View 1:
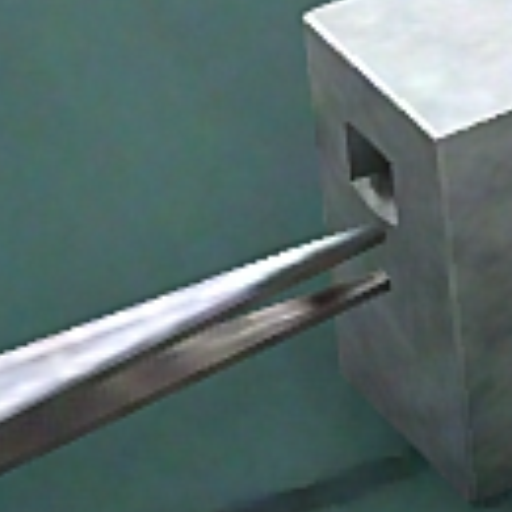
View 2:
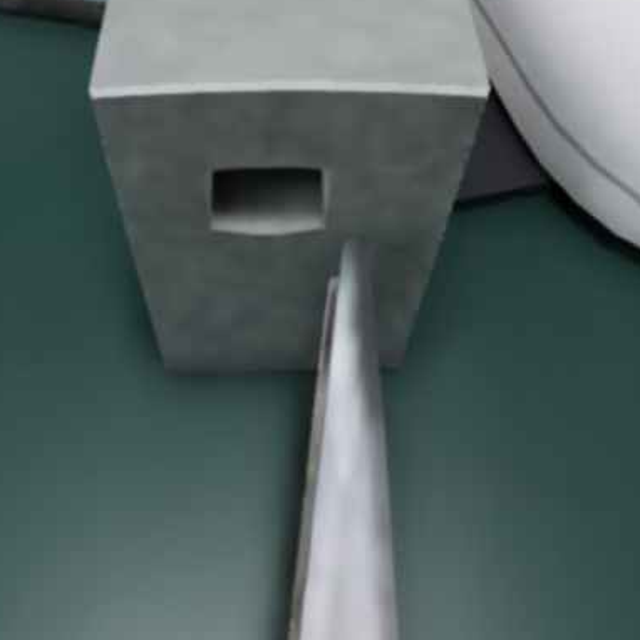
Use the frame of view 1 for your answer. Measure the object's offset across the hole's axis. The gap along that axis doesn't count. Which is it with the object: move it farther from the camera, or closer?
Move it farther from the camera, 2.0 mm.
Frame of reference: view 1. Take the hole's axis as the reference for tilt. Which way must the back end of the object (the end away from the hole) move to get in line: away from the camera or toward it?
Toward it
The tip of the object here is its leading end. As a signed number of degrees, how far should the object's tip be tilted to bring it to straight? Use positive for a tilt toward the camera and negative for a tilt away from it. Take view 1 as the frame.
-5.8°
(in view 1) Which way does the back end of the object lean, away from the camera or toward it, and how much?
Away from the camera, 5.8 degrees.
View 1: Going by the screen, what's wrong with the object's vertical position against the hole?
It's low
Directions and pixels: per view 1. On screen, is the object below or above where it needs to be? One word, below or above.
below
